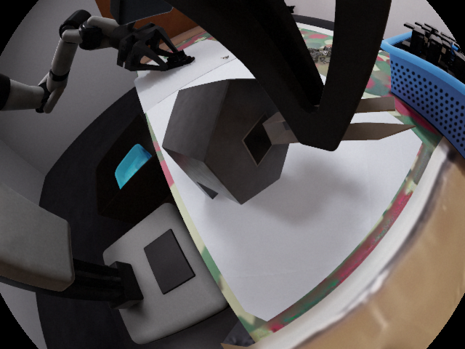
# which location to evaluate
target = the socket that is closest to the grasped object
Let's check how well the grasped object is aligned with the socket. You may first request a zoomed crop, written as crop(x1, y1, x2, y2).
crop(200, 60, 330, 190)
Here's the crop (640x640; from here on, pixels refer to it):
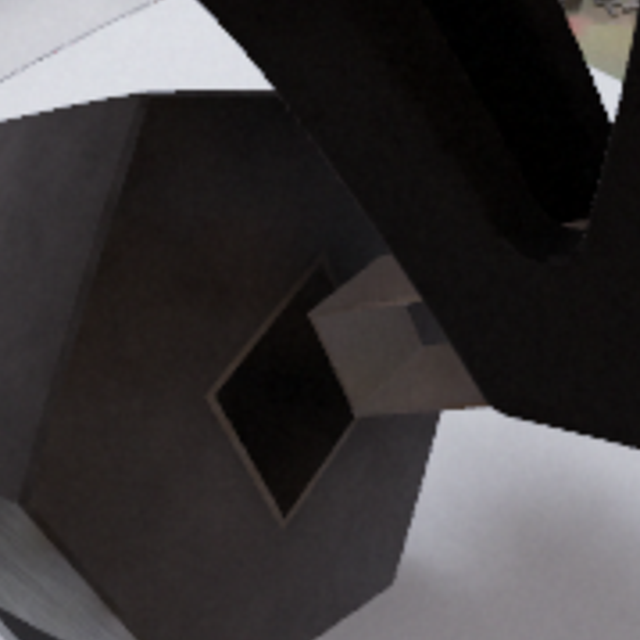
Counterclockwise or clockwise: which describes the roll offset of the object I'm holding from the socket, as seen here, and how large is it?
Clockwise, 13°.
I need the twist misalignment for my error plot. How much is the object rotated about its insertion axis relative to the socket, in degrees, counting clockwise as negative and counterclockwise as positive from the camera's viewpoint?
-13°
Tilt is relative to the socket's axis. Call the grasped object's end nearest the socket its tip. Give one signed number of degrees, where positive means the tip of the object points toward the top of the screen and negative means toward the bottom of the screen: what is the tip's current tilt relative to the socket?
-12
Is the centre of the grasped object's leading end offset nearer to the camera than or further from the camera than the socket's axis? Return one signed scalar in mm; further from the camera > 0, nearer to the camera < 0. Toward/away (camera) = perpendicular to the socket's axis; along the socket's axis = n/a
5
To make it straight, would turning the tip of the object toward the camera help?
Yes
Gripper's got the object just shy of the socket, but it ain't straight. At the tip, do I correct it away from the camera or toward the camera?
Toward
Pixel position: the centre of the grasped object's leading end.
x=367, y=334
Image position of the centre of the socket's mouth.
x=303, y=391
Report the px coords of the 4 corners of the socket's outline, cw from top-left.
x=321, y=261, x=374, y=388, x=284, y=518, x=214, y=395
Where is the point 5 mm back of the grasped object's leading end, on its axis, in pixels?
x=409, y=327
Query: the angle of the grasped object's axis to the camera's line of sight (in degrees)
49°
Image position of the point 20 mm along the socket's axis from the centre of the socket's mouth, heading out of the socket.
x=507, y=431
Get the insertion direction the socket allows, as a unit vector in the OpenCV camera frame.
[-0.68, -0.26, 0.68]
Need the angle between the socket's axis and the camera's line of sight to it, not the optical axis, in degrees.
53°
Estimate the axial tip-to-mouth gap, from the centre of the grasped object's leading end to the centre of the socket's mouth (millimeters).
2 mm
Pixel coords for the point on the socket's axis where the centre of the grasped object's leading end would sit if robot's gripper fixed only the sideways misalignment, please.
x=325, y=395
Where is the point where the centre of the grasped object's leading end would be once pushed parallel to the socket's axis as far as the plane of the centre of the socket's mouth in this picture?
x=345, y=331
